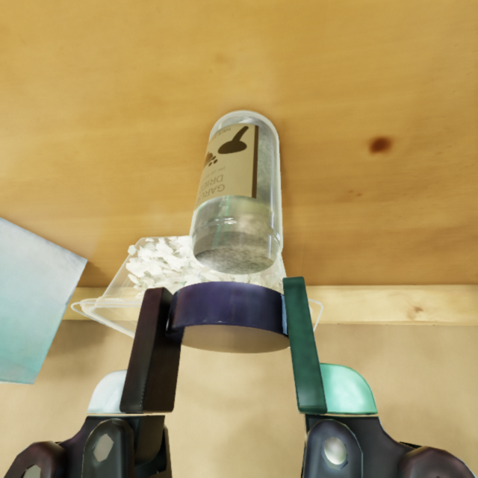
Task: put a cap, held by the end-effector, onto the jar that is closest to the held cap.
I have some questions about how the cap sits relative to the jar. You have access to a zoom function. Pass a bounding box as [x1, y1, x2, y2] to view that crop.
[140, 200, 310, 370]
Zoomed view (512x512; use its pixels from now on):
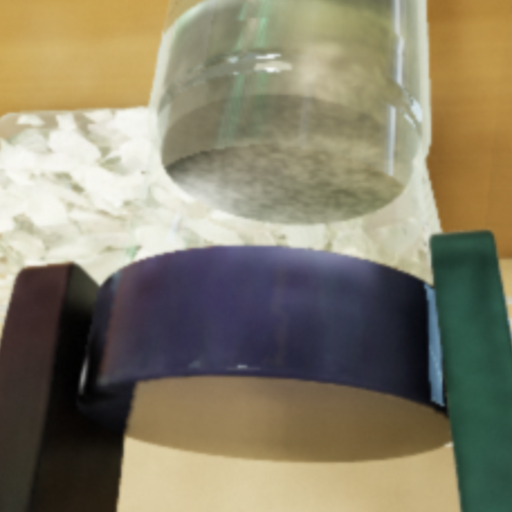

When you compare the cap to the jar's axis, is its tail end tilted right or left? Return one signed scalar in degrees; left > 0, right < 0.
0

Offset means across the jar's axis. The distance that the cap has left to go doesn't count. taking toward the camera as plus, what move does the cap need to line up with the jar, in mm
-3.0 mm

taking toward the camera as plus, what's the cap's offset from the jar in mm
+3.0 mm

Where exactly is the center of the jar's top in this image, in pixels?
(285, 168)

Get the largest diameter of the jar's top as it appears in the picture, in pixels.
254 px

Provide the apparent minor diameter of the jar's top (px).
129 px

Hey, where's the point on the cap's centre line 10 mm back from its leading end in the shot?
(271, 401)

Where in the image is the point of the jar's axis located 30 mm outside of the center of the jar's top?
(268, 378)

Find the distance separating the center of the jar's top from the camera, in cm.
11.3 cm

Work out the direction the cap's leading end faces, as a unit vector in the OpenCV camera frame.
[0.05, -0.83, 0.55]

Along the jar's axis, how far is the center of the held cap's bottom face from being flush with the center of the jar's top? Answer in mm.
23.3 mm

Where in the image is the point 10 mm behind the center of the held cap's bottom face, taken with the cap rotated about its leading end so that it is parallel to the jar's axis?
(270, 400)

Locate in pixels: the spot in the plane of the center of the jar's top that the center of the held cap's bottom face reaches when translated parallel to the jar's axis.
(289, 158)

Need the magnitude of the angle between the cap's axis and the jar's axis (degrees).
1 deg
